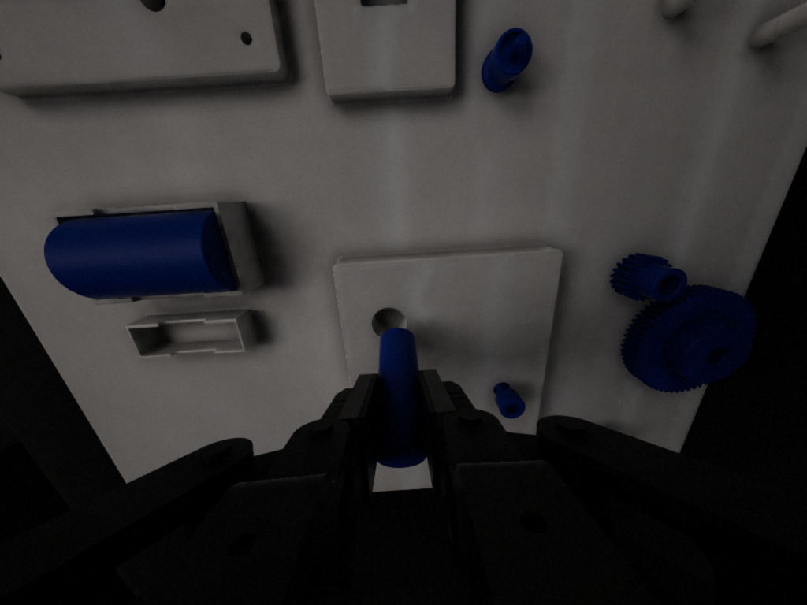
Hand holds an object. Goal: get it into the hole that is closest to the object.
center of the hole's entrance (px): (389, 323)
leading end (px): (397, 340)
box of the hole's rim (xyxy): [372, 307, 406, 339]
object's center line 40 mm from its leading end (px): (400, 428)
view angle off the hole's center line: 25.0°
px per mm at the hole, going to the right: 2.0
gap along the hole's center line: 11.9 mm
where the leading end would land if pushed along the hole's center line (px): (397, 328)
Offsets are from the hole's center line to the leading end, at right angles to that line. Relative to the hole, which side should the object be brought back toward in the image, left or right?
Left
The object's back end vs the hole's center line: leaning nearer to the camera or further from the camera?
further
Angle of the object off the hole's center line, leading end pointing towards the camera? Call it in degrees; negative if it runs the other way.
17.9
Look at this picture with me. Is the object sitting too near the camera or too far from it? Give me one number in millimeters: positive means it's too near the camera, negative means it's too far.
-2.4 mm
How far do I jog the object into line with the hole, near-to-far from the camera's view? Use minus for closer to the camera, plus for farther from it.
-2.4 mm
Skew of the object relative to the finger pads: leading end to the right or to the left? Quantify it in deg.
right, 0.7°
